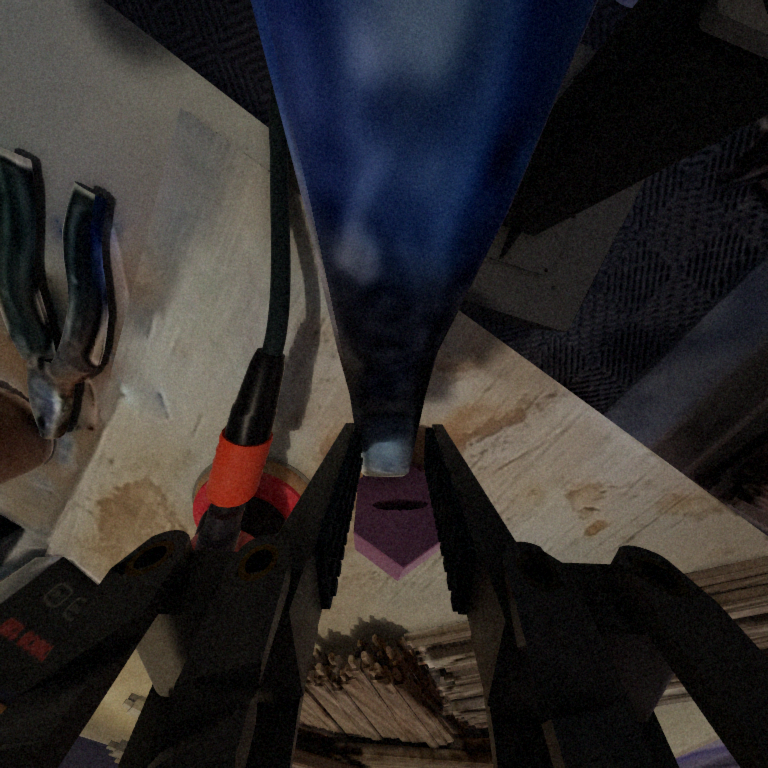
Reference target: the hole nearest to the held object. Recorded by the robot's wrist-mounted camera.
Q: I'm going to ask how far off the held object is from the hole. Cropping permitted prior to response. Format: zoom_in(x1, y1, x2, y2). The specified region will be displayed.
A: zoom_in(230, 300, 500, 570)
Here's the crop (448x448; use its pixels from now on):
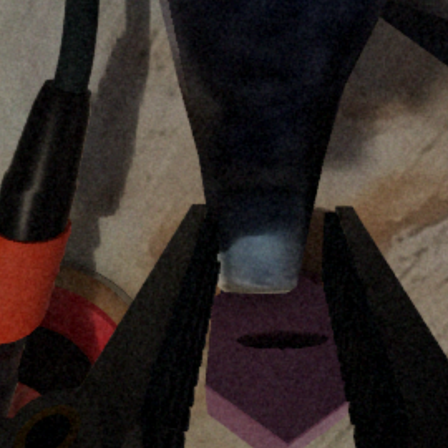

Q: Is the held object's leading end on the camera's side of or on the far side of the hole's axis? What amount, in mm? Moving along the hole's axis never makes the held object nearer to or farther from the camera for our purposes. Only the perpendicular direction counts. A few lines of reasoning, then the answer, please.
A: Leading end at [256, 292], hole at [283, 339]
Gap along the axis ≈ 9.0 mm
Pushed straight in, it lands at [255, 303]
Its miss has a component of 28.9 px away from the camera
Scale that way ≈ 2.78 px/mm
Offset = 28.9 / 2.78 = 10.4 mm
Answer: 10.4 mm to the far side

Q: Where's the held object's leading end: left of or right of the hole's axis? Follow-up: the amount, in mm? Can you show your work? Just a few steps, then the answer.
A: Leading end at [256, 292], hole at [283, 339]
Gap along the axis ≈ 9.0 mm
Pushed straight in, it lands at [255, 303]
Its miss has a component of 33.3 px left
Scale that way ≈ 2.79 px/mm
Offset = 33.3 / 2.79 = 11.9 mm
Answer: 11.9 mm left

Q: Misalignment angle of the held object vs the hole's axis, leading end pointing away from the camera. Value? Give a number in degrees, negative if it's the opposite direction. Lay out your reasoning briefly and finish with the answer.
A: If it were straight, the held object would be seen about 27° from end-on
It's seen about 18° from end-on
Its rear end leans 27 - 18 = 9° towards the camera, so its leading end points away from the camera
Answer: 9

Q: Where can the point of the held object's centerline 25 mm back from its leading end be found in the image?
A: [259, 264]

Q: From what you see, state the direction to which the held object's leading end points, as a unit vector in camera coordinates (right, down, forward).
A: [-0.04, 0.64, 0.77]

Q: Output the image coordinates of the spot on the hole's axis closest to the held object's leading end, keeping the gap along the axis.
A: [285, 328]

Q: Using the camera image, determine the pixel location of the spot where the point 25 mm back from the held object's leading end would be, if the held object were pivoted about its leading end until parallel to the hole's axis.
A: [260, 253]

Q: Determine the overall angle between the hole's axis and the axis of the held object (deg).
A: 9
